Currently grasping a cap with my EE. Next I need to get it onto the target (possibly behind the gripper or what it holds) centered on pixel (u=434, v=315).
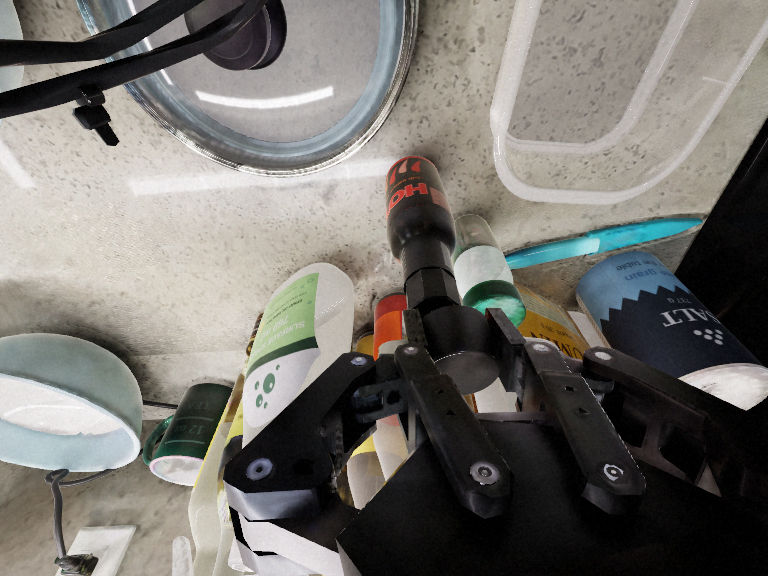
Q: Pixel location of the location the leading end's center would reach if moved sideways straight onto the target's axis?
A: (438, 339)
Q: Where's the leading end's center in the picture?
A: (451, 330)
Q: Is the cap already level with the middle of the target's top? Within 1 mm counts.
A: No
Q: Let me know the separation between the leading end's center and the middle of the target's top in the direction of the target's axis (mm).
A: 16.3 mm
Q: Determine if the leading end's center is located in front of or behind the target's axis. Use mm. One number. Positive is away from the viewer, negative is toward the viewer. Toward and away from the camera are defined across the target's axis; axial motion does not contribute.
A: -5.0
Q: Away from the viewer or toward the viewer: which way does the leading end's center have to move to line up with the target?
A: Away
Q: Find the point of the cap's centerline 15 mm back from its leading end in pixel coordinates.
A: (456, 355)
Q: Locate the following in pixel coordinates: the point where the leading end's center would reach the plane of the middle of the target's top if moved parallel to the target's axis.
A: (446, 306)
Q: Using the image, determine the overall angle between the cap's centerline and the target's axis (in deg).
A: 0.8 degrees
